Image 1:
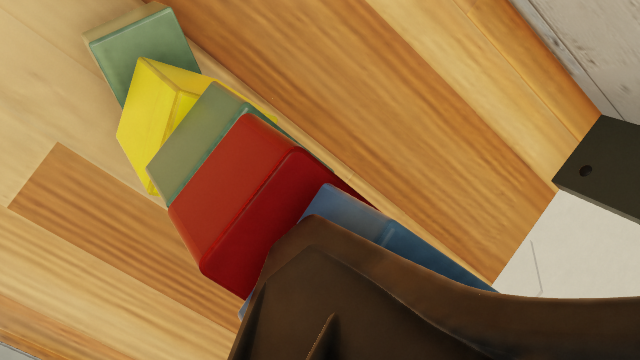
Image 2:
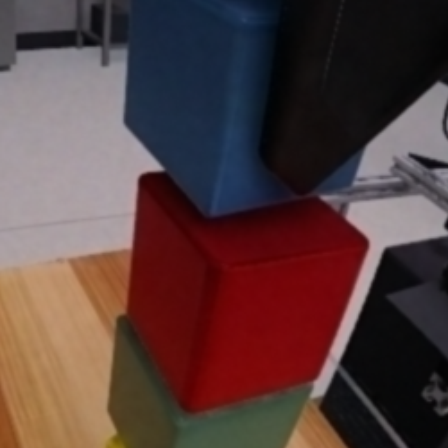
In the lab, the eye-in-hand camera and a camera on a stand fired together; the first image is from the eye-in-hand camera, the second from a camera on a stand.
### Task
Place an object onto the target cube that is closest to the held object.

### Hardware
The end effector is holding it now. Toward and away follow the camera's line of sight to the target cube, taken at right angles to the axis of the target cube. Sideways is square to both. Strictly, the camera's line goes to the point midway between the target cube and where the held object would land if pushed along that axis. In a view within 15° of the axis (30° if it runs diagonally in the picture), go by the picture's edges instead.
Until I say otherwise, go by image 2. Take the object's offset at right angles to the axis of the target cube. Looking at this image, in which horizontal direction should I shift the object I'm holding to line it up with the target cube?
To the right.
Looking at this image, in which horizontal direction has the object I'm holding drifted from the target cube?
To the left.
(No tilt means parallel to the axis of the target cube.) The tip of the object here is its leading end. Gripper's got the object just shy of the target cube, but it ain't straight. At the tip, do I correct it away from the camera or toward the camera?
Toward
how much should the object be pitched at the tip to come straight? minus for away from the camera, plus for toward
+8°
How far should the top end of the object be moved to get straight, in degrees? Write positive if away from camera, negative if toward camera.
+8°
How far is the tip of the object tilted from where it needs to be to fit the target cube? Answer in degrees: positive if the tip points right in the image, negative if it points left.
-2°
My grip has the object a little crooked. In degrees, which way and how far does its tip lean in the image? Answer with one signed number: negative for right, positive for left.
2°
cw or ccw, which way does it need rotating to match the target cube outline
cw
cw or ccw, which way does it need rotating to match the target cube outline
cw
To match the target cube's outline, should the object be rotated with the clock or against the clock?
with
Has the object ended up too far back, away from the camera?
Yes
